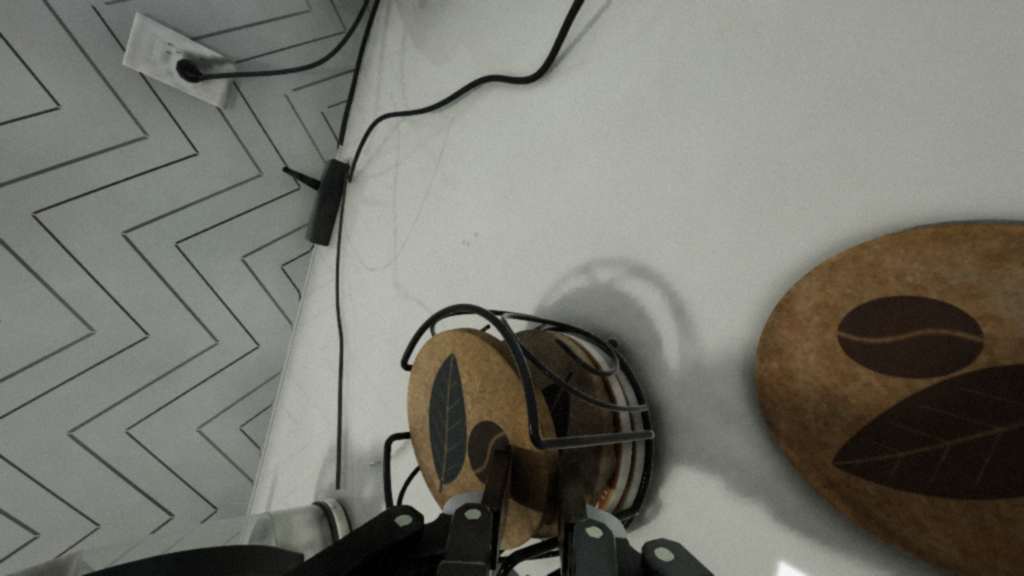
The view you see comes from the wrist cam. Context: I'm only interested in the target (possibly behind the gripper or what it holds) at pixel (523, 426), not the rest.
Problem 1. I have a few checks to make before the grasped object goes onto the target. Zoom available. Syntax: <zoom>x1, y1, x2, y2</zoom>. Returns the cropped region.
<zoom>340, 216, 700, 576</zoom>
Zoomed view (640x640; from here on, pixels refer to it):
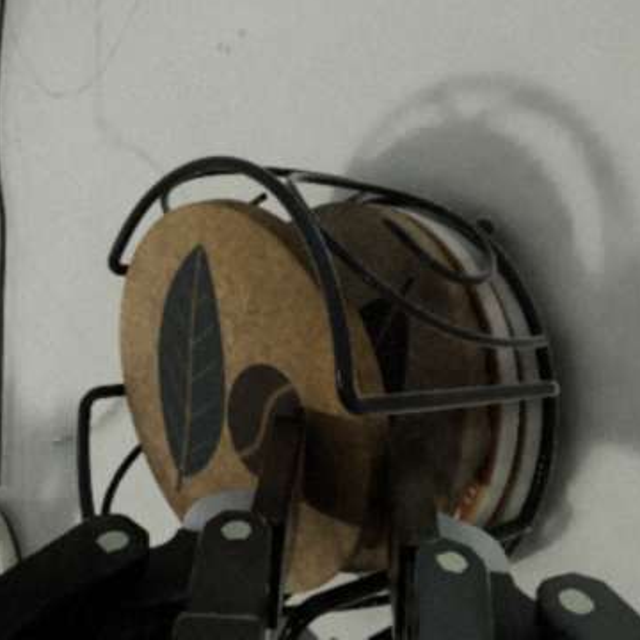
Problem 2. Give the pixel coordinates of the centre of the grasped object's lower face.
[244, 381]
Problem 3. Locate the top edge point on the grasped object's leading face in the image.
[202, 201]
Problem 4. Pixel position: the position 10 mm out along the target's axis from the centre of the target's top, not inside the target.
[299, 374]
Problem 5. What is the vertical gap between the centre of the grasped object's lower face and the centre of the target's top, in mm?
26
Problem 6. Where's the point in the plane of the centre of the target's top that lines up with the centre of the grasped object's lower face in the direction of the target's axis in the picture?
[316, 378]
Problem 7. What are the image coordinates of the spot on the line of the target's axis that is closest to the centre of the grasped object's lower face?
[253, 376]
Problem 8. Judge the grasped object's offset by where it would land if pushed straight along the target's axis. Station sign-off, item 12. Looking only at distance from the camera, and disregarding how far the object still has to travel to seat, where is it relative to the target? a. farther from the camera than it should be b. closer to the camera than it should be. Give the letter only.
a
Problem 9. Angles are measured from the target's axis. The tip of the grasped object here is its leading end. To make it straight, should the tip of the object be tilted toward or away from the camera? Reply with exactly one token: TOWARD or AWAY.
TOWARD
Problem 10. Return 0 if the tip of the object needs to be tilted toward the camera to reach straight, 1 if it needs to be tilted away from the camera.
0
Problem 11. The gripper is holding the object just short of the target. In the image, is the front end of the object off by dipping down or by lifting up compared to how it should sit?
up
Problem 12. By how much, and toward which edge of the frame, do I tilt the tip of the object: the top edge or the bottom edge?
16° toward the bottom edge
